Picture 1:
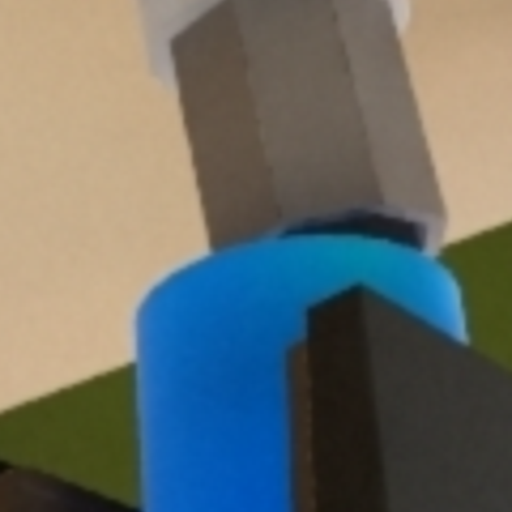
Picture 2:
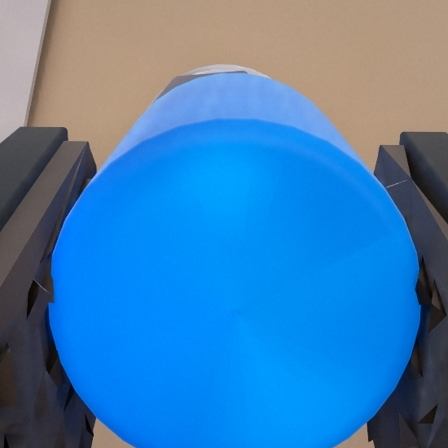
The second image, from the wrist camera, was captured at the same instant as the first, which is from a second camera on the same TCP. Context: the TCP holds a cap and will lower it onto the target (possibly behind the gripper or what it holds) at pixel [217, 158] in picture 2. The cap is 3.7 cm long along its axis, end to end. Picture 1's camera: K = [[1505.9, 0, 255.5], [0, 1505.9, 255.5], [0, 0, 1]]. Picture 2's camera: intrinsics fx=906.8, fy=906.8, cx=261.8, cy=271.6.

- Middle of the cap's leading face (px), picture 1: (296, 312)
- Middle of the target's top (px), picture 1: (331, 259)
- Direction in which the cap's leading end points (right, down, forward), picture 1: [-0.08, -0.88, 0.47]
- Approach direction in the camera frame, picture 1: [-0.20, -0.91, 0.37]
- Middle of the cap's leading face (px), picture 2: (233, 192)
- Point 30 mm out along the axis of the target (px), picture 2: (206, 163)
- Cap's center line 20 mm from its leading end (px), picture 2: (234, 242)
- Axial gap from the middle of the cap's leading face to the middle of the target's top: 4 mm
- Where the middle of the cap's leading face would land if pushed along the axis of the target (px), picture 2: (234, 190)
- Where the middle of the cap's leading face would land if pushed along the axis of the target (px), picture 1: (284, 261)
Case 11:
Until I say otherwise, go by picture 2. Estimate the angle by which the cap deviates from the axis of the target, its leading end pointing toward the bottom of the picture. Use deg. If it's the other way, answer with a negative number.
-8.7
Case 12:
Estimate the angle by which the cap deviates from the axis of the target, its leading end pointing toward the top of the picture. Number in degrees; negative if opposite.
8.7
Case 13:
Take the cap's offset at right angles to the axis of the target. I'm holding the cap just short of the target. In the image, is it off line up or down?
down
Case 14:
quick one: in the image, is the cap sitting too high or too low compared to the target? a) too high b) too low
b
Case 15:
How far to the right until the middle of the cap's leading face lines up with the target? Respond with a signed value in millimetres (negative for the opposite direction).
-2
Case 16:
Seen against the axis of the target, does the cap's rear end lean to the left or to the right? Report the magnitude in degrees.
0.7° right
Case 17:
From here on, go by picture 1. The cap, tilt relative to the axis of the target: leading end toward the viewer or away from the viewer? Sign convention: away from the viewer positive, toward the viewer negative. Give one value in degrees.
6.7
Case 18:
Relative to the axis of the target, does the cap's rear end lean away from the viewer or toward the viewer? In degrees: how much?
6.7° toward
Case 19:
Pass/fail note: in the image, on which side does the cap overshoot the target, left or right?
Left
